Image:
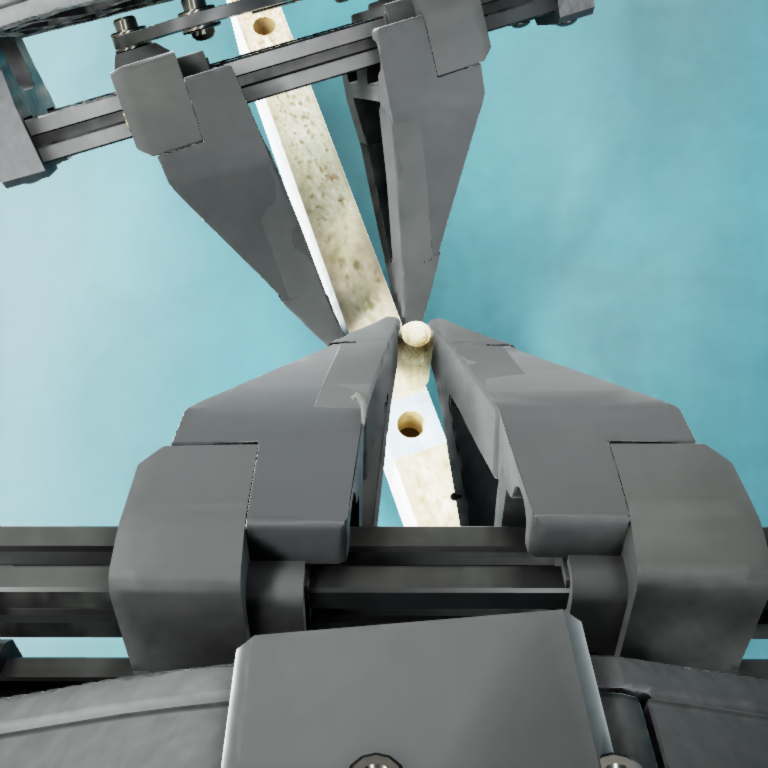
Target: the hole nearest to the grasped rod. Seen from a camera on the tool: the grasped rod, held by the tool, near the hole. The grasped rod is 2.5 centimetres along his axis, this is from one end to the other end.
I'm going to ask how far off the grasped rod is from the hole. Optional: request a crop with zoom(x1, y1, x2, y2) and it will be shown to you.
zoom(300, 270, 480, 450)
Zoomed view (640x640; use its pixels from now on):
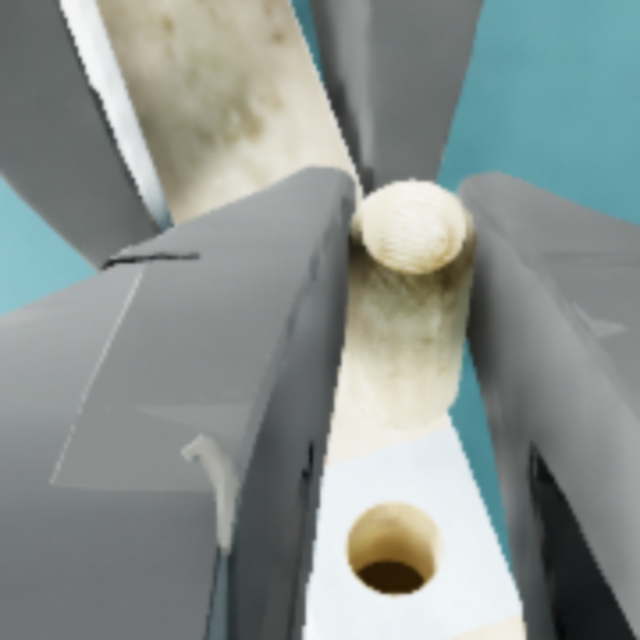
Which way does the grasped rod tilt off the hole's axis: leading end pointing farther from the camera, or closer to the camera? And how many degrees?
closer, 4 degrees
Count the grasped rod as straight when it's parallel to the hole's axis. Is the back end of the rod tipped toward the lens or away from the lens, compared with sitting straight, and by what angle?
Away from the lens, 4°
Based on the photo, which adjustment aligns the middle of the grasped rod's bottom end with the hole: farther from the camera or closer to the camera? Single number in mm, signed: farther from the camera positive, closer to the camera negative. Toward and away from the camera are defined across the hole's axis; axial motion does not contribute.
-2.3
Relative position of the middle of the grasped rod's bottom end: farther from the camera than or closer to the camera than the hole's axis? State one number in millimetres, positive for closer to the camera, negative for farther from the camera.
-2.3
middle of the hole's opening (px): (394, 548)
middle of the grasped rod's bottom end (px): (400, 387)
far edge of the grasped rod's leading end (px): (405, 335)
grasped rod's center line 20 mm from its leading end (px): (411, 261)
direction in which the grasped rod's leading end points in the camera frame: [0.00, 0.39, 0.92]
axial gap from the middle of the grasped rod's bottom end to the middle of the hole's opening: 32.4 mm
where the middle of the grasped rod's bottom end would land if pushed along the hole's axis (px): (388, 520)
